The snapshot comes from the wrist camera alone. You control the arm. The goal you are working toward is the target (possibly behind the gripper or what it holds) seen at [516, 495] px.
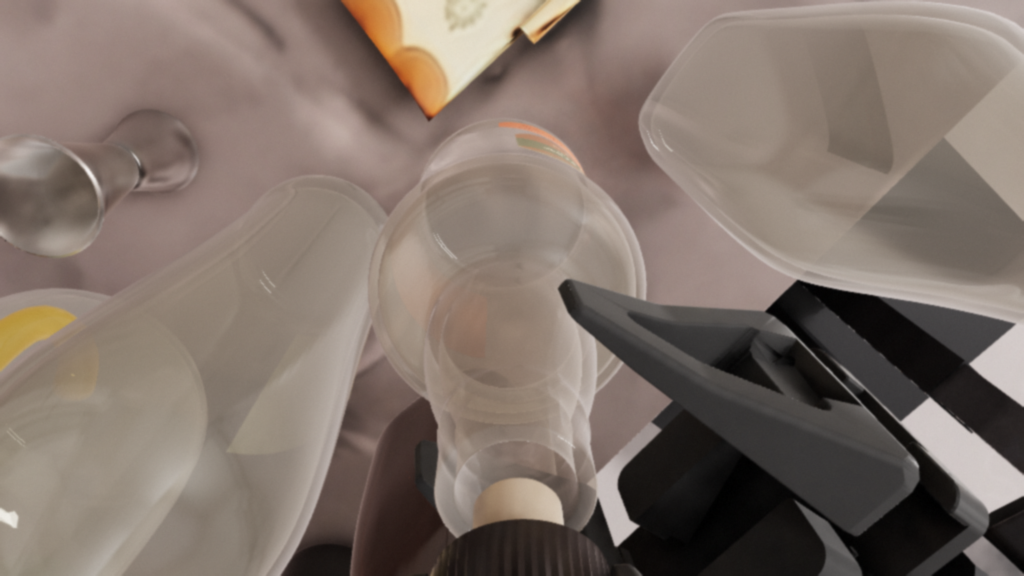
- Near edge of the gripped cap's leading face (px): [515, 474]
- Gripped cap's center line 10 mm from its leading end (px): [519, 554]
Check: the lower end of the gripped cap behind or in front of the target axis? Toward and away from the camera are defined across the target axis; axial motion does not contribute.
In front
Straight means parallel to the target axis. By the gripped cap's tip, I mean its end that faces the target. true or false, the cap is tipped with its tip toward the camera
true
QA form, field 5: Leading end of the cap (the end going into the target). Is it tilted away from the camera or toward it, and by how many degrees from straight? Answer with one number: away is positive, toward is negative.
-8°
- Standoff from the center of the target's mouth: 5.1 mm
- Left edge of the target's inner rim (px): [453, 499]
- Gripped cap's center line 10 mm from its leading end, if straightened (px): [519, 548]
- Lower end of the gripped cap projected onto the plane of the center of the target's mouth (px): [516, 488]
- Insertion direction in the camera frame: [-0.02, -0.37, 0.93]
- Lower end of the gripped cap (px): [517, 507]
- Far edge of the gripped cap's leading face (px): [518, 537]
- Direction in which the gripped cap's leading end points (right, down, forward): [-0.03, -0.48, 0.87]
